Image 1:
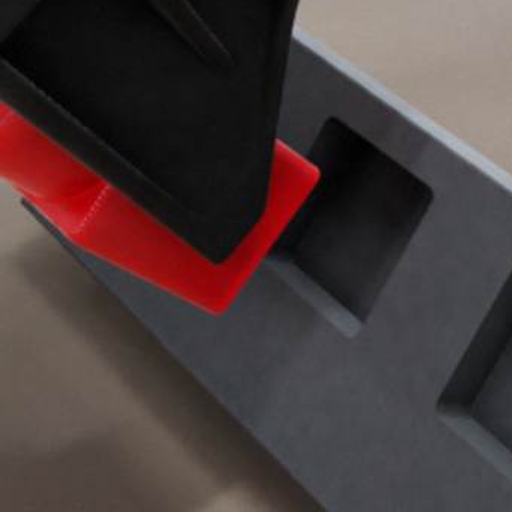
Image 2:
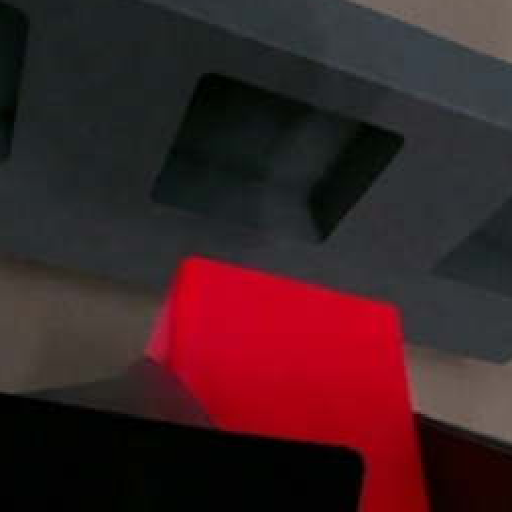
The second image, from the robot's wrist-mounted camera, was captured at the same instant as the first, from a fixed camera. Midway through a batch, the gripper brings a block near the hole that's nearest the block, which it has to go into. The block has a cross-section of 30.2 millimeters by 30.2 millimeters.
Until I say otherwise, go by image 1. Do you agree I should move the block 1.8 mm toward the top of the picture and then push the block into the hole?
Not yet. Swing the block's tail end 13 deg toward the bottom of the picture and 2 deg further from the camera, pivoting on its leading end. Twist it 2 deg clockwise, as seen from its tail end. Then make that move, and slide it straight in.
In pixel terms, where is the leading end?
[222, 206]
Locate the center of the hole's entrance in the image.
[341, 224]
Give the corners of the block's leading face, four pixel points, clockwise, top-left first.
[225, 102], [324, 173], [219, 319], [127, 237]
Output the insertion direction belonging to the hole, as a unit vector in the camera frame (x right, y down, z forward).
[0.56, 0.19, 0.80]
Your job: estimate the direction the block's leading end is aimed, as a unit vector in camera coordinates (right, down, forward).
[0.47, 0.40, 0.79]
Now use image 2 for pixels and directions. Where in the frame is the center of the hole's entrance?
[271, 171]
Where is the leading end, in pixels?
[259, 350]
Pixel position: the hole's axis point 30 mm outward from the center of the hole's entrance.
[262, 336]
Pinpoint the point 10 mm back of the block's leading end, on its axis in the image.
[258, 409]
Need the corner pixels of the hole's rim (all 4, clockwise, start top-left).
[203, 68], [410, 137], [320, 246], [147, 201]
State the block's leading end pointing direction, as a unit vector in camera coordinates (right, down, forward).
[-0.04, -0.72, 0.69]
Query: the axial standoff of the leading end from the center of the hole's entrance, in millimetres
31.3
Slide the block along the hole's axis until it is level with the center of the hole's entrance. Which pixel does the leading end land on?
[268, 178]
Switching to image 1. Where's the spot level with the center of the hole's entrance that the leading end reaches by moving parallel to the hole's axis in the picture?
[337, 232]
